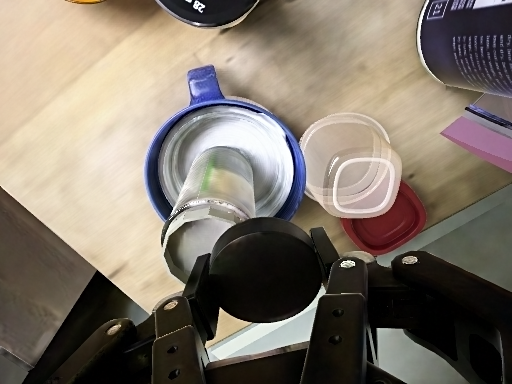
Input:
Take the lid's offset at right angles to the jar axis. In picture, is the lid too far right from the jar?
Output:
Yes

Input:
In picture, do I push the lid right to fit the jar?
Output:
No

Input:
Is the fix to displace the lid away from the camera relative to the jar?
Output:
No
